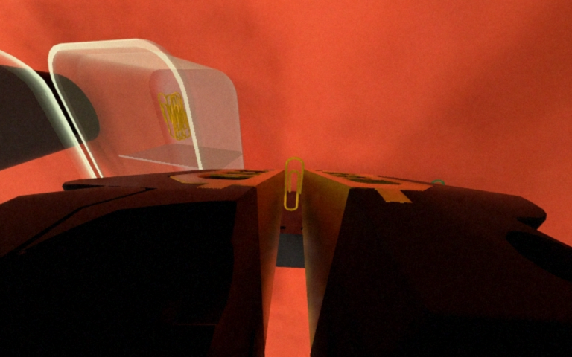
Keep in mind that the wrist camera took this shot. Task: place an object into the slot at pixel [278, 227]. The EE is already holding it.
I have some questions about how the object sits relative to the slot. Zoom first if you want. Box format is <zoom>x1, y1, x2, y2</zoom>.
<zoom>240, 160, 340, 260</zoom>
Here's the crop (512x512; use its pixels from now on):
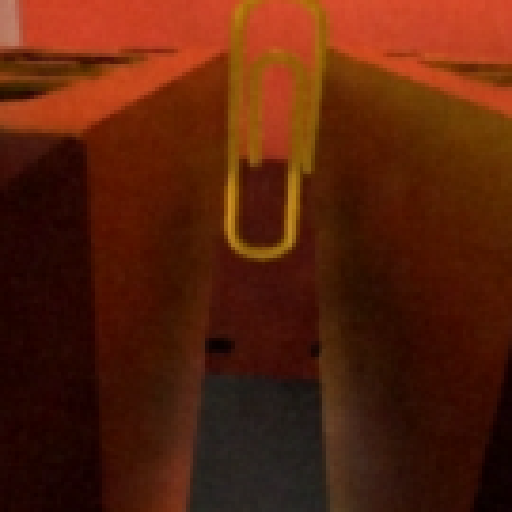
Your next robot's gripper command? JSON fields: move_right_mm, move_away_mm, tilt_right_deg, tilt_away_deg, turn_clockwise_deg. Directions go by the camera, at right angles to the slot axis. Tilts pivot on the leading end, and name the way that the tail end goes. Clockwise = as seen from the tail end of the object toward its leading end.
{"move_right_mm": -7.1, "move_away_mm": -2.0, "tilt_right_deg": 0, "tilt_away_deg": 10, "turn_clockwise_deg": -1}
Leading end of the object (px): (259, 257)
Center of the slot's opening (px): (196, 344)
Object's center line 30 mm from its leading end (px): (270, 31)
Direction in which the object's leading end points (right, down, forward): [-0.02, 0.80, 0.60]
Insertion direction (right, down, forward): [-0.01, 0.89, 0.45]
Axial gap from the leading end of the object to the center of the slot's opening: 0.0109 m
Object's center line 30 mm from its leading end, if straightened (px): (266, 6)
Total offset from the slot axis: 0.0074 m
